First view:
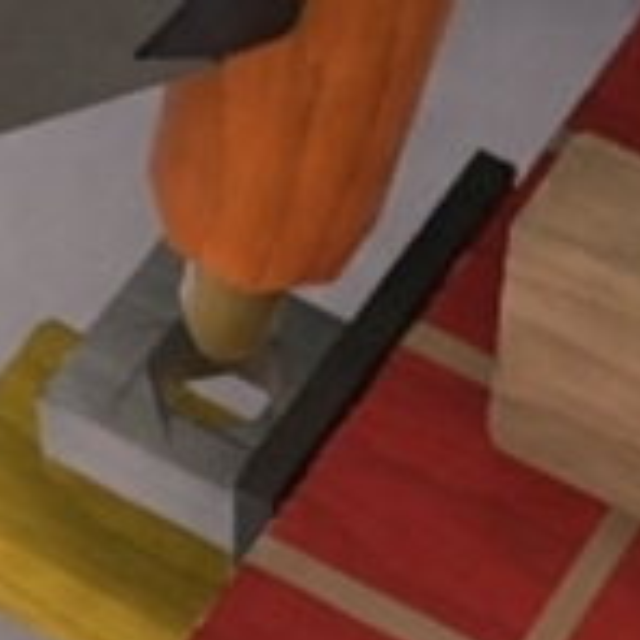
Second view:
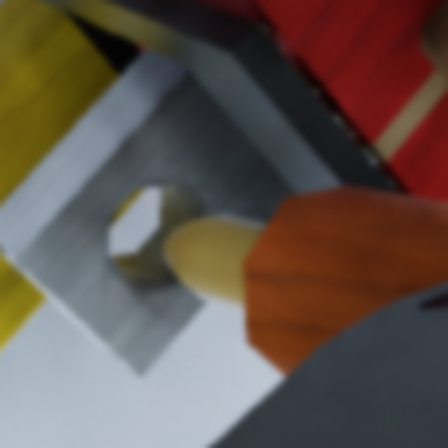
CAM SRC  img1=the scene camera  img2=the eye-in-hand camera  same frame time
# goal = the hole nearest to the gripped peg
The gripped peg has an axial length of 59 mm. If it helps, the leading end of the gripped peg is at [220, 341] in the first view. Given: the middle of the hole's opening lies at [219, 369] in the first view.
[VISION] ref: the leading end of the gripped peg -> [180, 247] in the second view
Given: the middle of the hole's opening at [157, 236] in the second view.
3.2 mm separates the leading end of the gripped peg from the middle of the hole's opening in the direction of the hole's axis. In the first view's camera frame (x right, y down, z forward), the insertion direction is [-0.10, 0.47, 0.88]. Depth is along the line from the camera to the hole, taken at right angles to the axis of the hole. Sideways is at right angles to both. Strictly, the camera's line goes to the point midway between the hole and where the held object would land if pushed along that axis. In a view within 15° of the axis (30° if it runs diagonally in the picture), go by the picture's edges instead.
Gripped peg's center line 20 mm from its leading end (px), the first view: [273, 157]
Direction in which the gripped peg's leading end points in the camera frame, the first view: [-0.27, 0.41, 0.87]
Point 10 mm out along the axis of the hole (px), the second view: [226, 279]
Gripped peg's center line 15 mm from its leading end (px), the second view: [311, 282]
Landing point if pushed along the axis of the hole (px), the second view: [159, 234]
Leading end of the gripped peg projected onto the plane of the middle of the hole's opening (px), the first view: [221, 370]
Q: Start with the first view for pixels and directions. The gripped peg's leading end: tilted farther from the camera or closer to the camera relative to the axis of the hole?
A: Farther
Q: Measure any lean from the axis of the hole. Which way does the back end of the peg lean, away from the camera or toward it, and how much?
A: Toward the camera, 3.5 degrees.
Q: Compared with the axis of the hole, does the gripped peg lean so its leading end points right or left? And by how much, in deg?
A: 9.5° left
